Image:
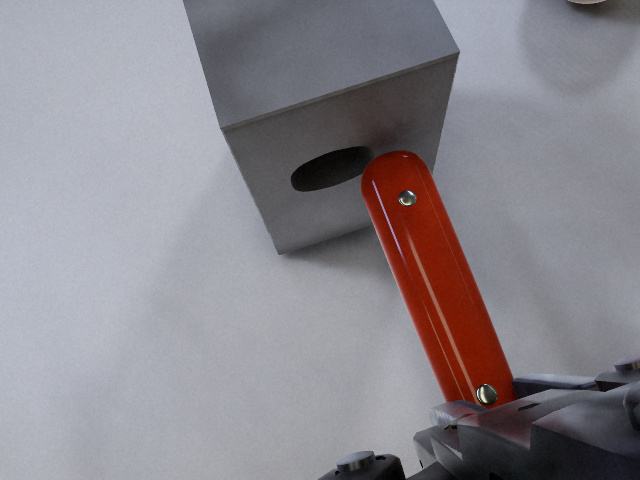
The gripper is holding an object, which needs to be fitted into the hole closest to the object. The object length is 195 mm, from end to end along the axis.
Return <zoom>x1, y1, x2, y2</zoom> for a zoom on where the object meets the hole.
<zoom>200, 40, 570, 410</zoom>
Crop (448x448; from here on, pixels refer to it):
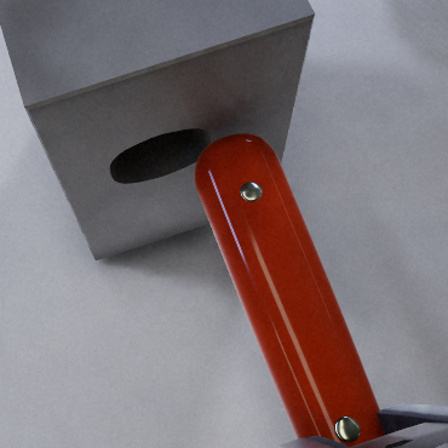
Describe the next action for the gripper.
Move the object 14.7 mm to the left. Then slide it straight in.
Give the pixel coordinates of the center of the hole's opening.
(160, 157)
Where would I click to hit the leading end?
(224, 141)
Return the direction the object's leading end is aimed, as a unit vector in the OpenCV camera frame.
[-0.29, -0.88, 0.37]
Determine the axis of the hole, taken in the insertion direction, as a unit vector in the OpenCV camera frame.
[-0.30, -0.88, 0.37]
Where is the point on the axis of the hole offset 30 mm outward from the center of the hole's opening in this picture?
(203, 271)
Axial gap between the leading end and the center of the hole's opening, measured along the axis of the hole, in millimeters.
3.4 mm
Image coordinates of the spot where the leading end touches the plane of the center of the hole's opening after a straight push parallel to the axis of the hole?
(218, 129)
